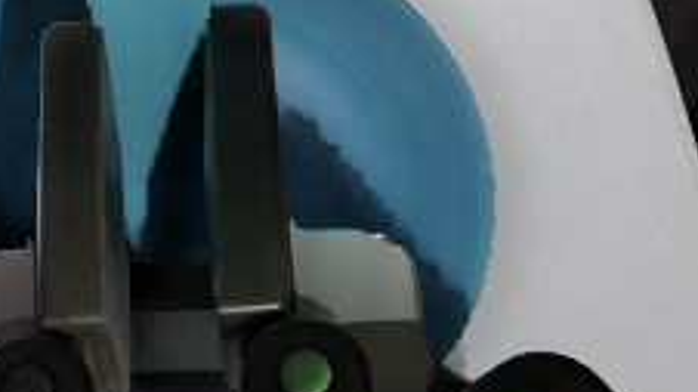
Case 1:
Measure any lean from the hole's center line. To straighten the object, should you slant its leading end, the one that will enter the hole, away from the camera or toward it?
toward
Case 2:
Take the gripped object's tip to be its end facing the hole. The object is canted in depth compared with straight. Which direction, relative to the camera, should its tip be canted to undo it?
Toward the camera
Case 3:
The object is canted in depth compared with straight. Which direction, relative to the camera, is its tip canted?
Away from the camera
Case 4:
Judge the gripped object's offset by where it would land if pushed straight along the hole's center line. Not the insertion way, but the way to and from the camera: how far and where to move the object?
3.2 mm farther from the camera
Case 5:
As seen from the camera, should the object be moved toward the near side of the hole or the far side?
far
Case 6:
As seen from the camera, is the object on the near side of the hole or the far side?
near
